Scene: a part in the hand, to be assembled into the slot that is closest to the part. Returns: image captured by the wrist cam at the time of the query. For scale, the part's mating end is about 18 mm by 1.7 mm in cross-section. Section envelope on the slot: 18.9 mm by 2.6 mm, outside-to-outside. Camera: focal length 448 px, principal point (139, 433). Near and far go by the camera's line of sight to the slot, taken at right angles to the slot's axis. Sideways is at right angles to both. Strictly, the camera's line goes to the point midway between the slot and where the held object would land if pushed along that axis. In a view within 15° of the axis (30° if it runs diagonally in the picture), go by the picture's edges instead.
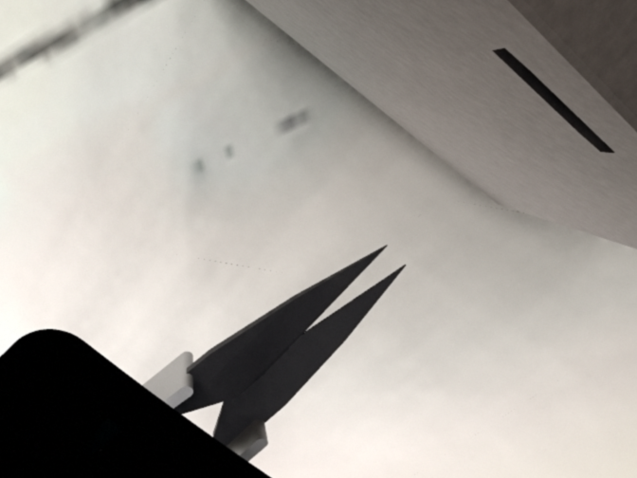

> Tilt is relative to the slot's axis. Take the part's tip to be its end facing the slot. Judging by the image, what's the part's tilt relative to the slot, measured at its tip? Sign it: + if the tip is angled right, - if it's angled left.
11.6°
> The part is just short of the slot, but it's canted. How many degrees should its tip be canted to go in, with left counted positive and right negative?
+11.6°
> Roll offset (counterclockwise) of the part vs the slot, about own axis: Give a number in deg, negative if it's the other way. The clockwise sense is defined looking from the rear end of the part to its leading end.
-4.9
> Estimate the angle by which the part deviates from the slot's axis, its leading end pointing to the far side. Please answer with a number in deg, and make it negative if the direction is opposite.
-1.1
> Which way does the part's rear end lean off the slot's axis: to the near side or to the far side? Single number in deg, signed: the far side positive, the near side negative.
1.1
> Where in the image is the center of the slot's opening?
(556, 103)
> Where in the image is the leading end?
(396, 255)
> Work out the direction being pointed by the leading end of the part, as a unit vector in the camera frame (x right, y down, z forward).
[0.60, -0.55, -0.58]
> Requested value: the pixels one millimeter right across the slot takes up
9.7
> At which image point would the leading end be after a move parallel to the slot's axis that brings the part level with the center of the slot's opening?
(536, 92)
